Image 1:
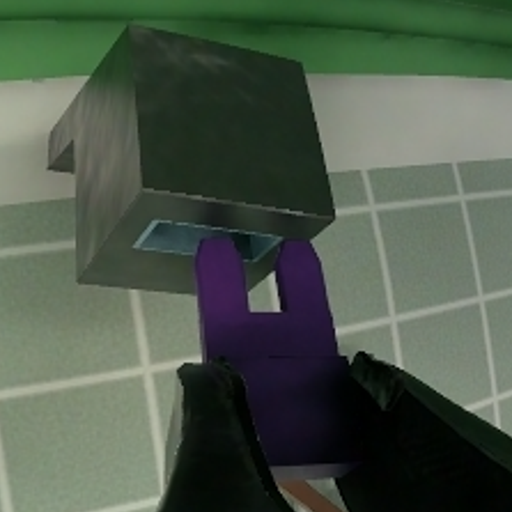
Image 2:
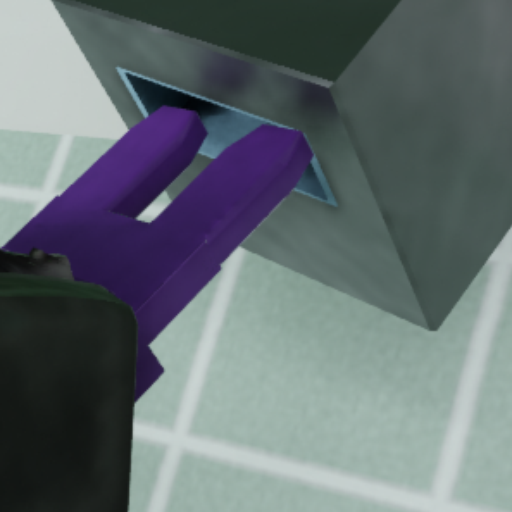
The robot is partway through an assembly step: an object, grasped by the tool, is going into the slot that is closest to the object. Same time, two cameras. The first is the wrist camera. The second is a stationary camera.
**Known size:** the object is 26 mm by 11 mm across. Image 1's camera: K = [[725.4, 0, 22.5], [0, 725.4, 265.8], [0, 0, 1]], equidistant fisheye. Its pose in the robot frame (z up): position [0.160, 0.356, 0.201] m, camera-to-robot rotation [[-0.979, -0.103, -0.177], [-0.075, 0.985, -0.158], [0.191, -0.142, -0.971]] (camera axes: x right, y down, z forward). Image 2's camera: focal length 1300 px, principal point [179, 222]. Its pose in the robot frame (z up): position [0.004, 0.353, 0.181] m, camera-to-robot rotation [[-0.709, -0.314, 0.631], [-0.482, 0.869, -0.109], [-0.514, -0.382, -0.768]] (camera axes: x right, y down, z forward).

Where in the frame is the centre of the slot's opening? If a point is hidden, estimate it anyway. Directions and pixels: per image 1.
[208, 242]
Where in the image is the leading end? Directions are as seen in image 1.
[255, 242]
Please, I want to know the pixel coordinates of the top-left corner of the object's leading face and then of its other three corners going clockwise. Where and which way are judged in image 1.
[199, 235], [313, 238], [307, 248], [195, 246]
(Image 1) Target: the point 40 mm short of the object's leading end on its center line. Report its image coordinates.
[281, 435]
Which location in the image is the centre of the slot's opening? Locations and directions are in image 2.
[223, 134]
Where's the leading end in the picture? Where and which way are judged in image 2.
[237, 126]
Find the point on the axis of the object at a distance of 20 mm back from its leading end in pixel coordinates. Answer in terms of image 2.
[111, 252]
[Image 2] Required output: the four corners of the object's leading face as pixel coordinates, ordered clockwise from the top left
[162, 100], [307, 126], [323, 156], [178, 127]
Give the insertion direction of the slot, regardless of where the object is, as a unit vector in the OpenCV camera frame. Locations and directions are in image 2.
[0.60, -0.73, 0.31]
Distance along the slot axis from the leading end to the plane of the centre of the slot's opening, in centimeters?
0.2 cm
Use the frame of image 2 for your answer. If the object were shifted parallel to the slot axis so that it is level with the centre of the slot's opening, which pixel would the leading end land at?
[250, 112]
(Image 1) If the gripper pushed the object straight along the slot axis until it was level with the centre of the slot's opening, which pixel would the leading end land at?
[253, 232]
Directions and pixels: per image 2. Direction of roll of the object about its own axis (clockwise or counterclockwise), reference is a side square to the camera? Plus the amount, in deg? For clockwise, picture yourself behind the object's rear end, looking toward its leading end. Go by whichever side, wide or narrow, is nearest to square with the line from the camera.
clockwise, 33 deg
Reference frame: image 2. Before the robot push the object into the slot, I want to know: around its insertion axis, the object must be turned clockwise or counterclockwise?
Clockwise
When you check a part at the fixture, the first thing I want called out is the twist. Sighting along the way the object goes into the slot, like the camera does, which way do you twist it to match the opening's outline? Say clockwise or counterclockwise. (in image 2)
clockwise
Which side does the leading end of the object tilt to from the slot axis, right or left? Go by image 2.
right
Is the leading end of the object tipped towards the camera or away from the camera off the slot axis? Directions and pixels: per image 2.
away
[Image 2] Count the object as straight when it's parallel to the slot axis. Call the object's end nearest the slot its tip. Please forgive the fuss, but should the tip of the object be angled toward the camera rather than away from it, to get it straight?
Yes
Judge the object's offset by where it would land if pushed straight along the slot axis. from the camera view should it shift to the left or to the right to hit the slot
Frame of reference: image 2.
to the left
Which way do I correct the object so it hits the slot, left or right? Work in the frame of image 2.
left
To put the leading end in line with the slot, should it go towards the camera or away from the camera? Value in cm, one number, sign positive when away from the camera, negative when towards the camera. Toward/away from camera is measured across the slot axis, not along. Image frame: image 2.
1.0
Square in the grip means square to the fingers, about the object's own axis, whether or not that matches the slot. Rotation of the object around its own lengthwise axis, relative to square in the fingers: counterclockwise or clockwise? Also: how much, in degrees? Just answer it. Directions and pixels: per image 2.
counterclockwise, 2 deg
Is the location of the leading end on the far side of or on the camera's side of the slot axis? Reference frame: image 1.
camera's side
